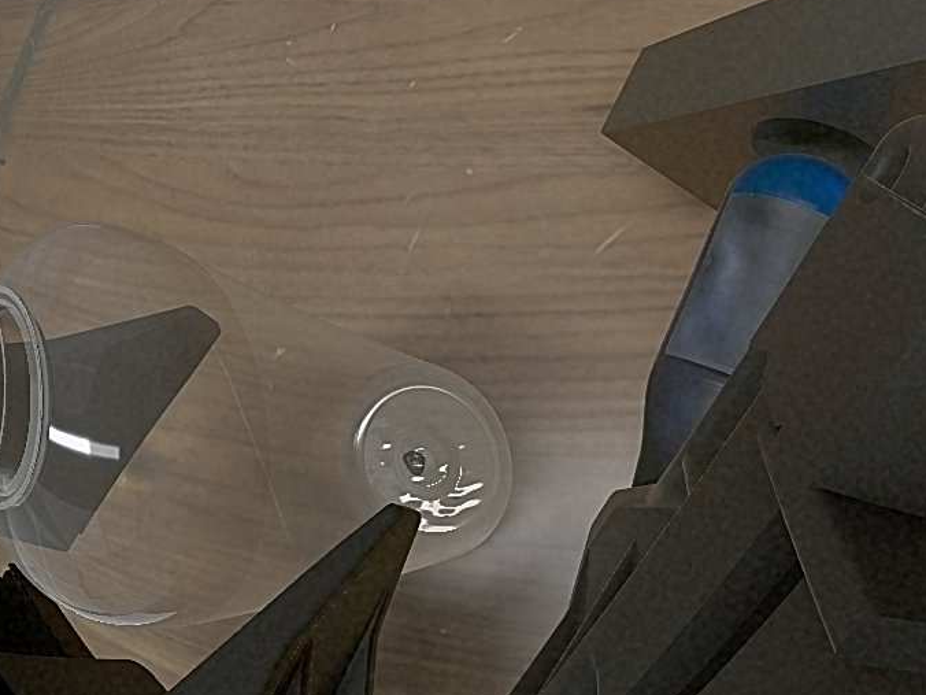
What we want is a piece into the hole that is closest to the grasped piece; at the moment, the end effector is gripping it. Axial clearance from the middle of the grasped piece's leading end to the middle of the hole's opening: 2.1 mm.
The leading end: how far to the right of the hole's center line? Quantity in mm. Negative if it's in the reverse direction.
0
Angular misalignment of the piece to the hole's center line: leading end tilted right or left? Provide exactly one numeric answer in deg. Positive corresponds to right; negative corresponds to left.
1
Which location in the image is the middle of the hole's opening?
[820, 159]
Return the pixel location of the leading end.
[817, 167]
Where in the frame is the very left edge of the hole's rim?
[748, 134]
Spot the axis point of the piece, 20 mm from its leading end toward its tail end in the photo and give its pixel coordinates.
[788, 246]
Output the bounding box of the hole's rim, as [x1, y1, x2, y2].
[749, 117, 893, 194]
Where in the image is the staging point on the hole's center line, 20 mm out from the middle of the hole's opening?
[793, 238]
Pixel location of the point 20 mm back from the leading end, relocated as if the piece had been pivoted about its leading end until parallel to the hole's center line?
[790, 246]
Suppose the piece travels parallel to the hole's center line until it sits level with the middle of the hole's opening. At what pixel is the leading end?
[819, 159]
